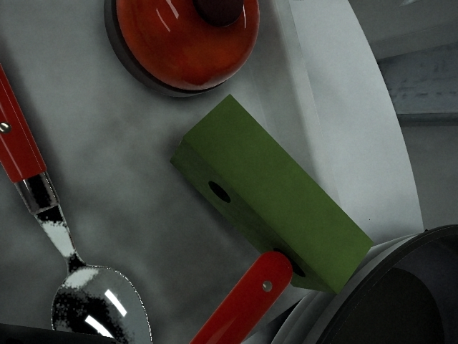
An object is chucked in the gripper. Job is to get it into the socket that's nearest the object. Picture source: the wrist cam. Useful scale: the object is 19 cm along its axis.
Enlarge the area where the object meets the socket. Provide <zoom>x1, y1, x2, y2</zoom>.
<zoom>170, 190, 320, 340</zoom>
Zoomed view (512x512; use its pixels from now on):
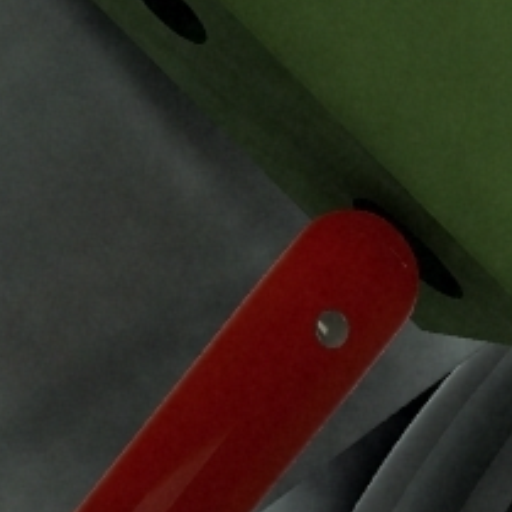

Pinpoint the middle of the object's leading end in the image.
x=392, y=229

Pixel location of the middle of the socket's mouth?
x=407, y=248

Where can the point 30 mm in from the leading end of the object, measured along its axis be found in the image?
x=245, y=409

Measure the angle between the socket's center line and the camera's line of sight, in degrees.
74°

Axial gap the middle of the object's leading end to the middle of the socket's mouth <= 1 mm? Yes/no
yes

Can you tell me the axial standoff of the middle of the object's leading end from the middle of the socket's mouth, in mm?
0.4 mm

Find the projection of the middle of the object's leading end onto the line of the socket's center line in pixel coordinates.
x=405, y=250

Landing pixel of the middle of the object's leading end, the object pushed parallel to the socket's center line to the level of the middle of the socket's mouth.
x=394, y=226

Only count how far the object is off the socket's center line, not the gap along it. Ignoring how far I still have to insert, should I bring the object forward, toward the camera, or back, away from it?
I should bring it back.

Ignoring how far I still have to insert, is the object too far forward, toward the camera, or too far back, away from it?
It's too far forward.

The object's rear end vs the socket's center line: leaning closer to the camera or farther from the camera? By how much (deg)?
closer, 1°
